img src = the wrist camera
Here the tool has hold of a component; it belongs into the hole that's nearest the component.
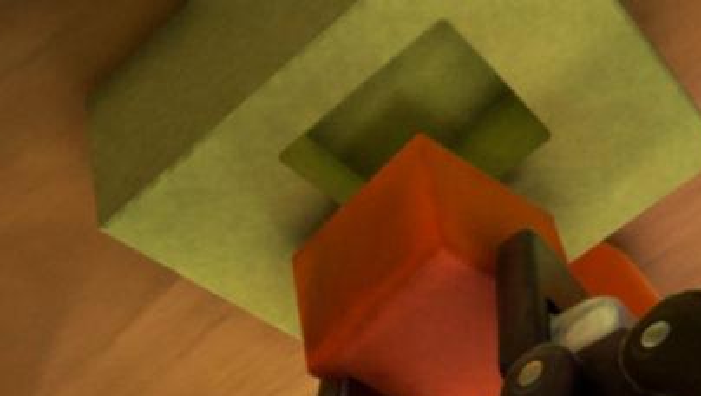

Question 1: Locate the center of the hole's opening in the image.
[421, 146]
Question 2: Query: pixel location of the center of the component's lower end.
[423, 234]
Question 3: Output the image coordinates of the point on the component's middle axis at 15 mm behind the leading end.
[437, 294]
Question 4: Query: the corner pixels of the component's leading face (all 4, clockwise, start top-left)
[286, 256], [418, 129], [557, 213], [427, 320]
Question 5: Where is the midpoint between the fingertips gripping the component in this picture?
[455, 321]
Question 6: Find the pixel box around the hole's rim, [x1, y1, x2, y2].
[273, 15, 557, 251]
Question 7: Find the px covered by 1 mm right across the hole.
5.5
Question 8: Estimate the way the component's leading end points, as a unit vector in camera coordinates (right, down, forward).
[-0.18, -0.77, 0.62]
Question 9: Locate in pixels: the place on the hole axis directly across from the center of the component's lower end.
[429, 164]
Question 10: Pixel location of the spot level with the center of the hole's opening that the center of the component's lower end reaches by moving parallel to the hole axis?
[416, 216]
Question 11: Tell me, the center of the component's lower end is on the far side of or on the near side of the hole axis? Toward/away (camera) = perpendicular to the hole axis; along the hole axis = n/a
far side
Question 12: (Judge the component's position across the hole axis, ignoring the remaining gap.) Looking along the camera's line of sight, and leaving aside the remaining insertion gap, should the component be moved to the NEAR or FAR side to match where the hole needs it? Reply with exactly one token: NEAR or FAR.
NEAR
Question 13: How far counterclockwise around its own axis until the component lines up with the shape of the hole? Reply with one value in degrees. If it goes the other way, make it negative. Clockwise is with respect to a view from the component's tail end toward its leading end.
-10
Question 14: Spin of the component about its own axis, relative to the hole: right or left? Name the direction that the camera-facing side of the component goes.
left
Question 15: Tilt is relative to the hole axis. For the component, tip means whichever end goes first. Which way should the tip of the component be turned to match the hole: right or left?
Left
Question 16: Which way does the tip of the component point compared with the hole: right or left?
Right
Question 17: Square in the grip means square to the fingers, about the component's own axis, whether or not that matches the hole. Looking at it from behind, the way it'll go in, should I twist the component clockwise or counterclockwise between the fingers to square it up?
clockwise
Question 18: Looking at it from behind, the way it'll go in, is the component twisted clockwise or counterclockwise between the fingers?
counterclockwise
